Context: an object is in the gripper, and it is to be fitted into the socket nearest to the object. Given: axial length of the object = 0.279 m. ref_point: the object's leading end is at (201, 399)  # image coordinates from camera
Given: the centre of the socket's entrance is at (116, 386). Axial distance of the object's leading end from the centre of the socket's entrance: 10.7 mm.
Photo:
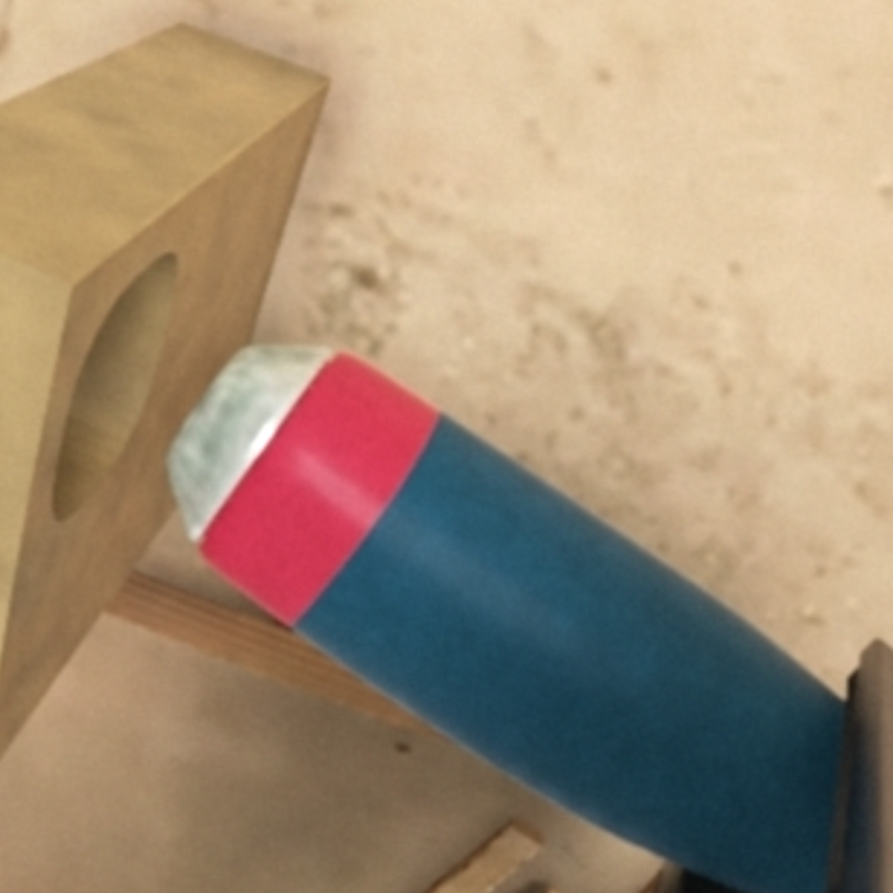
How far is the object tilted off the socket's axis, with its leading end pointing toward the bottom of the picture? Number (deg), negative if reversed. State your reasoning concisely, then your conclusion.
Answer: Leading end at (201, 399)
50 mm back along its center line: (526, 627)
If it were straight, that would be at (577, 546)
The difference has a component of 94.8 px toward the bottom of the picture
At about 7.9 px/mm, that's 94.8 / 7.9 = 12.0 mm
Its back end leans asin(12.0 / 50) = 14° that way, so its leading end points toward the top of the picture
=> -14
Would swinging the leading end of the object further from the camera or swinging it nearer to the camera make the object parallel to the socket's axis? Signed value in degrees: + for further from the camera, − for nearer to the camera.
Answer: 6
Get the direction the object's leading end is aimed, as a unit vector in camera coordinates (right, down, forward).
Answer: [-0.81, -0.59, -0.03]
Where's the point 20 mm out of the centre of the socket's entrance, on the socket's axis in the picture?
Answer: (262, 447)
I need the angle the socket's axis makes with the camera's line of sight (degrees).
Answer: 76°
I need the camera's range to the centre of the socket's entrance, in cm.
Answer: 16.5 cm
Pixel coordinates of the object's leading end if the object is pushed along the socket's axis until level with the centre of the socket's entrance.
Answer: (125, 367)
